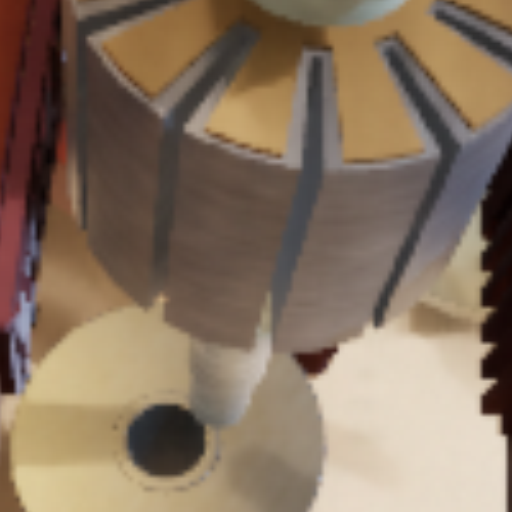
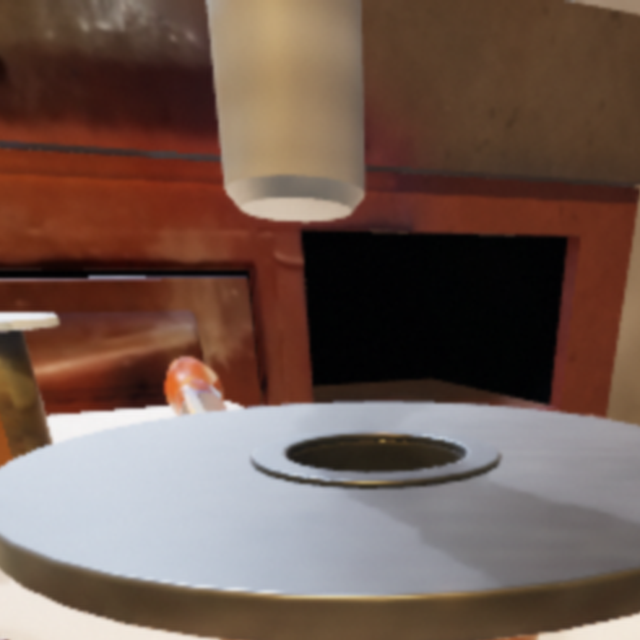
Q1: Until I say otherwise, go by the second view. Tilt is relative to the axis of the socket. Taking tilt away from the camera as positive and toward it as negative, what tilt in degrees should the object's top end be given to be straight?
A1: -7°

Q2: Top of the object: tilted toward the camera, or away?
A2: Away

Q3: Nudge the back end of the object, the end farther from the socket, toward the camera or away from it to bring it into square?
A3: Toward the camera

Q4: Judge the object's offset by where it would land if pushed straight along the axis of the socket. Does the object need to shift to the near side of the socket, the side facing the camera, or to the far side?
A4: near

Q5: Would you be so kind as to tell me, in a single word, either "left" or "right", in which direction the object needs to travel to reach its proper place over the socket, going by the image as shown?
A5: right
